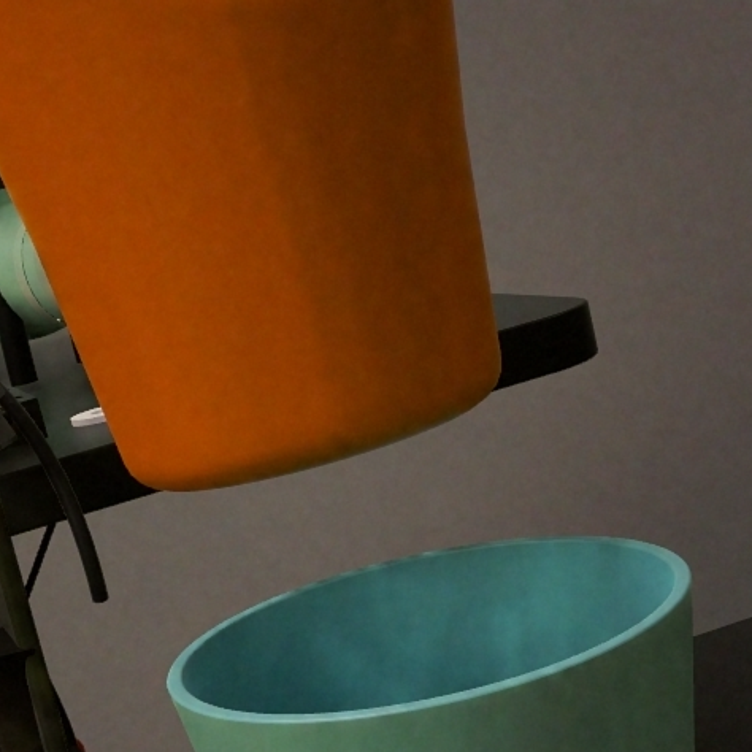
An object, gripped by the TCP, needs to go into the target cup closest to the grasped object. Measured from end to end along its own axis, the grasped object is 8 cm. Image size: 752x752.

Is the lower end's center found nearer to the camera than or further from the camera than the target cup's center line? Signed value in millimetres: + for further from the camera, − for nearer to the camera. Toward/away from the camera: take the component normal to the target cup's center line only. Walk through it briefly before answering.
Lower end at (321, 440), target cup at (425, 618)
Gap along the axis ≈ 25.8 mm
Pushed straight in, it lands at (356, 597)
Its miss has a component of 35.6 px further from the camera
Scale that way ≈ 1.75 px/mm
Offset = 35.6 / 1.75 = 20.3 mm
Answer: 20.3

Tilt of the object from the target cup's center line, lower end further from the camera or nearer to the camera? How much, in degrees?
2° nearer

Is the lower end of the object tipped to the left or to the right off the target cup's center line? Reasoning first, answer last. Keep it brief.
Lower end at (321, 440)
50 mm back along its center line: (230, 119)
If it were straight, that would be at (247, 115)
The difference has a component of 17.6 px to the left
At about 6.74 px/mm, that's 17.6 / 6.74 = 2.6 mm
Its upper end leans asin(2.6 / 50) = 3° that way, so its lower end points to the right
Answer: right
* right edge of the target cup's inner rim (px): (669, 564)
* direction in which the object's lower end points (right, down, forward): [0.26, 0.94, 0.24]
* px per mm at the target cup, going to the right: 6.7
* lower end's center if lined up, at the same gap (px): (389, 451)
